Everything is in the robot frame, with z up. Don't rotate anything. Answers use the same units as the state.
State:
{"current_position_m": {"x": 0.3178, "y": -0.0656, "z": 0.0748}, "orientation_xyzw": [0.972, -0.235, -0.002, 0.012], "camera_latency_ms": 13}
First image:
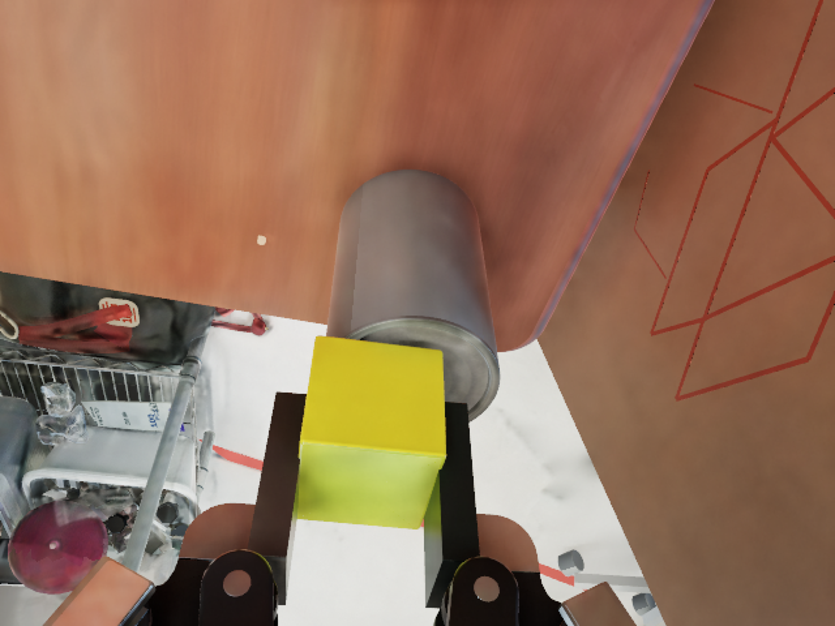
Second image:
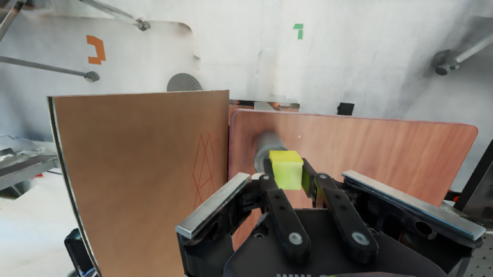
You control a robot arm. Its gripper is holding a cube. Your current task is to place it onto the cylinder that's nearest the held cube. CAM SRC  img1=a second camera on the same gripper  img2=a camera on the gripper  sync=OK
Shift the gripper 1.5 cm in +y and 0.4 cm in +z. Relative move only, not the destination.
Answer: {"x": 0.0000, "y": 0.0150, "z": 0.0040}

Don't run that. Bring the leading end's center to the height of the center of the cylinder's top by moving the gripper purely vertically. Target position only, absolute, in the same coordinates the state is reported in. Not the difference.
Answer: {"x": 0.3178, "y": -0.0656, "z": 0.0734}
